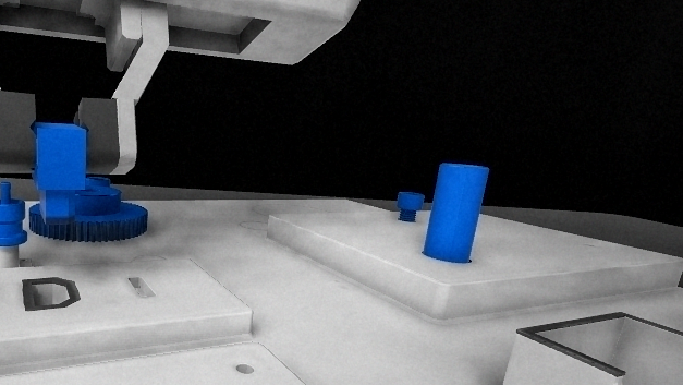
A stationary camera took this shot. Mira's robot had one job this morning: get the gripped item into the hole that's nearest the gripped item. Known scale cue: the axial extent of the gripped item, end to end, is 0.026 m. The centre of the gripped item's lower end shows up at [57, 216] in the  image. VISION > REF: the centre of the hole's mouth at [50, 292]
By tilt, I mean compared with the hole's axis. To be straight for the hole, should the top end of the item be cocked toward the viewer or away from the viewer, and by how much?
Away from the viewer, 2°

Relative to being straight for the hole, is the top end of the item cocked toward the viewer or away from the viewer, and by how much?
Toward the viewer, 2°

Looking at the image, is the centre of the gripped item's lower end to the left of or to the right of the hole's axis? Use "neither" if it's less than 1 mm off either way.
right

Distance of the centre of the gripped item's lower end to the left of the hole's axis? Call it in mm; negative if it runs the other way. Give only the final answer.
-2

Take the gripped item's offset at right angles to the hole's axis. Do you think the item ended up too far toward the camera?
No

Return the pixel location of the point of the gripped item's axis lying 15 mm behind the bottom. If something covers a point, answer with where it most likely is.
[57, 165]

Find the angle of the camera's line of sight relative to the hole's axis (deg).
68

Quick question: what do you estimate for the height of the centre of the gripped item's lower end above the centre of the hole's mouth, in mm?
22

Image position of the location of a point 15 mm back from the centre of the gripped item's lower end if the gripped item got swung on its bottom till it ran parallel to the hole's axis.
[56, 165]

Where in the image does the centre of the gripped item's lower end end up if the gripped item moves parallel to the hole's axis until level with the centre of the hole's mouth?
[57, 286]
